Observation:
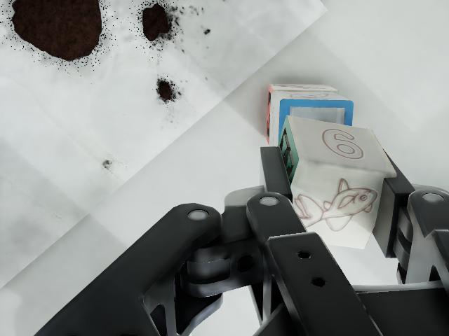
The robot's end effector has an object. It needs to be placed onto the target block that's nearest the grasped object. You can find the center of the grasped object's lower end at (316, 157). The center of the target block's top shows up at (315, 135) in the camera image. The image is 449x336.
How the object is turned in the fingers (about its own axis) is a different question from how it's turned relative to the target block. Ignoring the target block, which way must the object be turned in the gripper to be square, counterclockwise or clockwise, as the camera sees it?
It must be turned counterclockwise in the gripper.
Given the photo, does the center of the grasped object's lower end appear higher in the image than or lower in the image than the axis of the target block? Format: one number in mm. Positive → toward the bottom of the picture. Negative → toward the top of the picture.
2.7
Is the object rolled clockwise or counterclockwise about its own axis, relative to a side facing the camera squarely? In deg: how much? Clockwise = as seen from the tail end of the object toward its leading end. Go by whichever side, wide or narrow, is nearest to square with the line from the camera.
clockwise, 32 degrees
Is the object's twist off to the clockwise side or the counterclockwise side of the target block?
clockwise
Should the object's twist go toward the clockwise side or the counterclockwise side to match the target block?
counterclockwise
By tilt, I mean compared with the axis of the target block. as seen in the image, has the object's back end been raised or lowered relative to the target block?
it's been lowered.
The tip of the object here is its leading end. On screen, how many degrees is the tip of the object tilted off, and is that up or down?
17°, up
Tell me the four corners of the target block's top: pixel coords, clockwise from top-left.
(279, 98), (355, 100), (348, 170), (276, 169)
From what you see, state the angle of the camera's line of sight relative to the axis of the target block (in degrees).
16 degrees
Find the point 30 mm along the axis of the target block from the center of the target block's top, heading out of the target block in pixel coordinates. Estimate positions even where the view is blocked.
(331, 152)
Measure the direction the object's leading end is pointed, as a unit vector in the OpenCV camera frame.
[-0.02, -0.53, 0.85]
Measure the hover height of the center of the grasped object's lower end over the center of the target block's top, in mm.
26.5 mm
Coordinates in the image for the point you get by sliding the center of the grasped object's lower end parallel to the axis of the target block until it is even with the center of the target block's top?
(304, 142)
